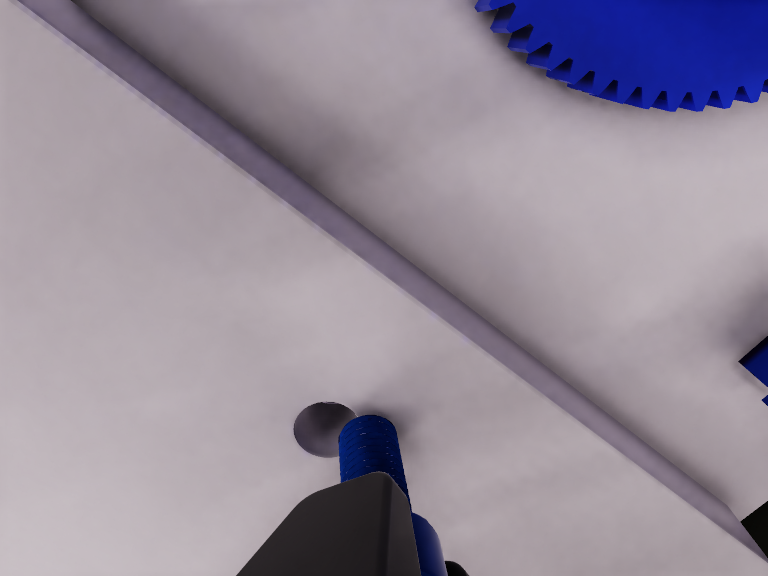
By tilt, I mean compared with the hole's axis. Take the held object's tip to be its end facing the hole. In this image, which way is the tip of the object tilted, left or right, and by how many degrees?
Left, 4 degrees

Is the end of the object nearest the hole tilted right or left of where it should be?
left

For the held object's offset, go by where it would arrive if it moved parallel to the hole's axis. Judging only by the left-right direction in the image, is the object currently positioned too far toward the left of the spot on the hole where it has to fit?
No

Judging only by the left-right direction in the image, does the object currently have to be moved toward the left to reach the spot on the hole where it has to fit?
Yes

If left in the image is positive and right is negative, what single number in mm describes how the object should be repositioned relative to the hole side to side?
+5.6 mm
